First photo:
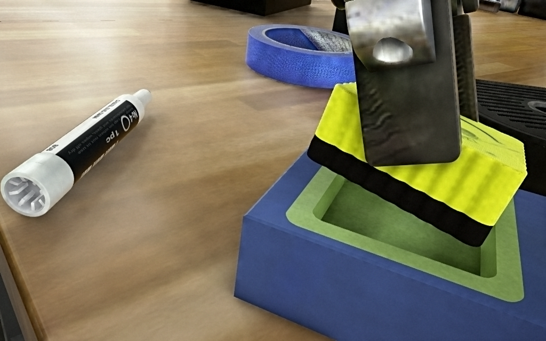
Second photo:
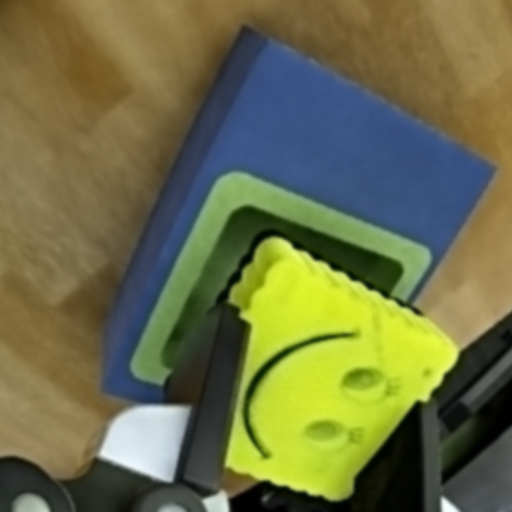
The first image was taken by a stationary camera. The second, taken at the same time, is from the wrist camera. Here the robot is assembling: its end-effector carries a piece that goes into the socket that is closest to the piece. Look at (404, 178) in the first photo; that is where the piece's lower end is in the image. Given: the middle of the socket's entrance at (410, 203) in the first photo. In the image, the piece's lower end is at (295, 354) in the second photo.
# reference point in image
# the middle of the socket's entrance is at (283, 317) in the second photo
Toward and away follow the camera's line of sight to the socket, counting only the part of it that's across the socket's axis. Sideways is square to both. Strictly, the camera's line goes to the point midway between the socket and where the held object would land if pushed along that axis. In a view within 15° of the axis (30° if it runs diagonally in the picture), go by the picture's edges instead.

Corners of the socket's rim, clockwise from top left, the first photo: (352, 151), (494, 193), (497, 282), (308, 216)
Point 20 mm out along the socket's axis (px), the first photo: (429, 147)
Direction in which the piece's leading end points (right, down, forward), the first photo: [-0.34, 0.86, 0.39]
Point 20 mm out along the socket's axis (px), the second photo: (305, 370)
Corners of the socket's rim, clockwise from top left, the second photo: (237, 199), (409, 264), (317, 399), (154, 365)
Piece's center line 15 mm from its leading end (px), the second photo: (310, 386)
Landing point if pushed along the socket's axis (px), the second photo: (286, 331)
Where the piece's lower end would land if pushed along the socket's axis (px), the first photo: (396, 204)
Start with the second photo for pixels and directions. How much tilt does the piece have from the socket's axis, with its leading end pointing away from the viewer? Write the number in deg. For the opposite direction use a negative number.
13
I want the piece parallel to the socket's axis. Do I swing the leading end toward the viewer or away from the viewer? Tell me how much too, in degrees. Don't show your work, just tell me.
13 degrees toward
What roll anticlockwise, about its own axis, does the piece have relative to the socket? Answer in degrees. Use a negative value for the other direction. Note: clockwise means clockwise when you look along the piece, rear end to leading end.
-7
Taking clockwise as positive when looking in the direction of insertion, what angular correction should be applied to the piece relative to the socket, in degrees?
-7°
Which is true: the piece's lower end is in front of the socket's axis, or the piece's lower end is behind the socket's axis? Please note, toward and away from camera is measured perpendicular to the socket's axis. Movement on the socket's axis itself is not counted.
Behind
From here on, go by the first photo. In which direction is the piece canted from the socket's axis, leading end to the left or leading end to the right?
Left
